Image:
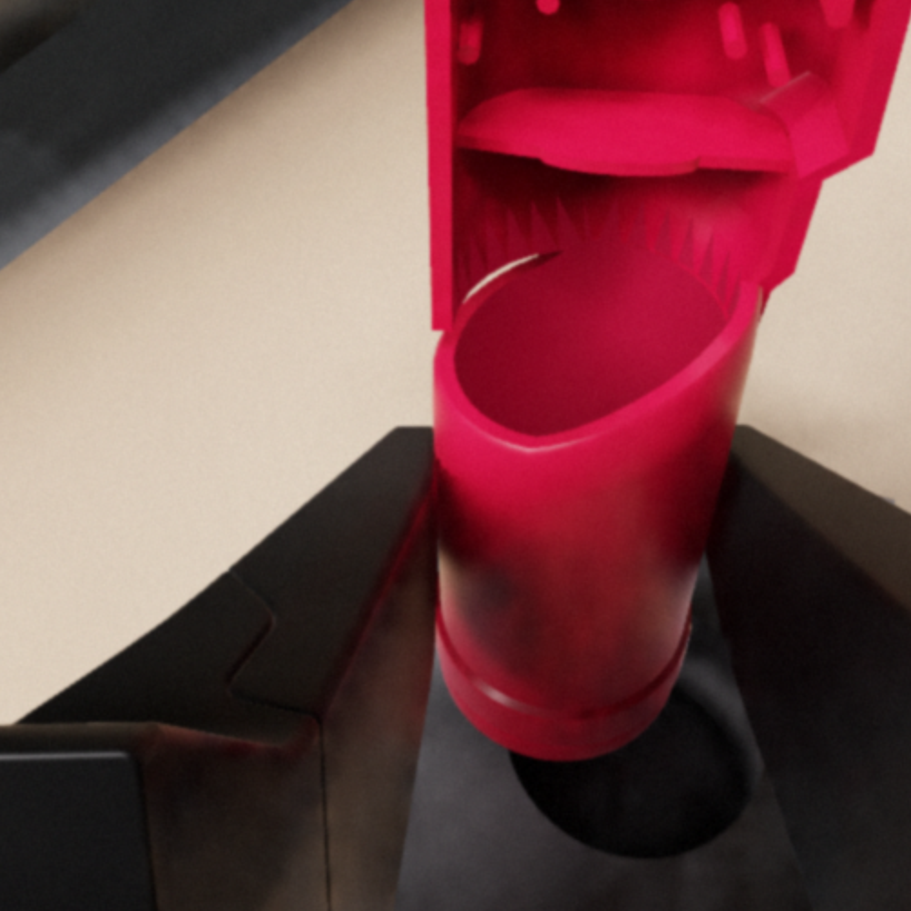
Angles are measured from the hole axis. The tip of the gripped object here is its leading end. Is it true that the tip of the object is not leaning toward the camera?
No
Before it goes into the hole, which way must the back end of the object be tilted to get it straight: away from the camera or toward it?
The back end must be tilted 4° toward the camera.
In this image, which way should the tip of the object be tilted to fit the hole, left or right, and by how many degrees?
Right, 2 degrees
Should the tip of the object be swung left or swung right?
It should be swung right.
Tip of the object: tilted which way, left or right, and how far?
2° to the left
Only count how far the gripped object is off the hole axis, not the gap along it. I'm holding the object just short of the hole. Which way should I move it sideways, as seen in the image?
Right.
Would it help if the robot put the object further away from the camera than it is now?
No
